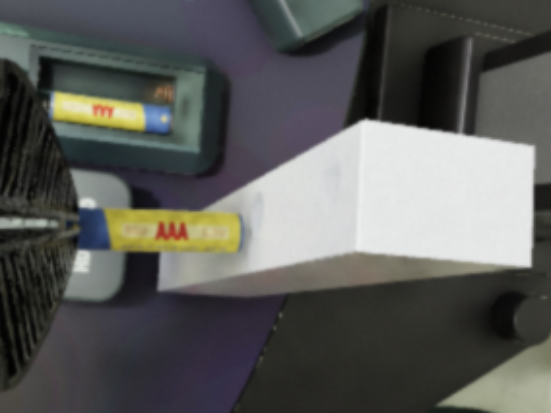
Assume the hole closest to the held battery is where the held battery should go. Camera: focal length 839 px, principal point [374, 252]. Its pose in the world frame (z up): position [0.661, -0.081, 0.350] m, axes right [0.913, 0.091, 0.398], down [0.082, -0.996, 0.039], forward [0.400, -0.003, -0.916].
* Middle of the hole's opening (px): [257, 214]
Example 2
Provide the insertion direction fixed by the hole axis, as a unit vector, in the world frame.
[1.00, 0.00, 0.00]
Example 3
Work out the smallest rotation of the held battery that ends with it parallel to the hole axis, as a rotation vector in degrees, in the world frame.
[0, 1, -4]
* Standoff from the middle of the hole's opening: 2.1 mm
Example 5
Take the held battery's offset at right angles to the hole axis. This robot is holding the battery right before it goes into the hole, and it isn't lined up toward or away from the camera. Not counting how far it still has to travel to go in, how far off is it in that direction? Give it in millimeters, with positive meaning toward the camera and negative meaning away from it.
-7.1 mm
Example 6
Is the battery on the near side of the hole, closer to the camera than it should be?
No
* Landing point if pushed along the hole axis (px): [248, 233]
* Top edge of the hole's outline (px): [259, 191]
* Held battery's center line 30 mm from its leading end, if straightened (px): [121, 221]
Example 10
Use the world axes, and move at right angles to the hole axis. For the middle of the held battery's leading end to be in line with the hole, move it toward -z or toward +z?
+z
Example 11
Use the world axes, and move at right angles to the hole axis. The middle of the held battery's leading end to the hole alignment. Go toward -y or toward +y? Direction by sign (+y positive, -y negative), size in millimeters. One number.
5.0
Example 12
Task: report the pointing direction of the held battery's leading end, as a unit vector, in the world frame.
[1.00, 0.07, 0.02]
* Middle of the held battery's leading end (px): [240, 232]
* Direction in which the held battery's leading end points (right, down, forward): [0.93, 0.02, 0.38]
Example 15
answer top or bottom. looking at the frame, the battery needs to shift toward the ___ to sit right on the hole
top
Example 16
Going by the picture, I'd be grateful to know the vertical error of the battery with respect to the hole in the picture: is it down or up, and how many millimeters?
Down, 5.2 mm
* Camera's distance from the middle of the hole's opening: 21.5 cm
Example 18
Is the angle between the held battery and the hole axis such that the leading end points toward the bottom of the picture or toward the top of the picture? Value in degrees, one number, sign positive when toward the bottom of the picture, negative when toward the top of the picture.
-4
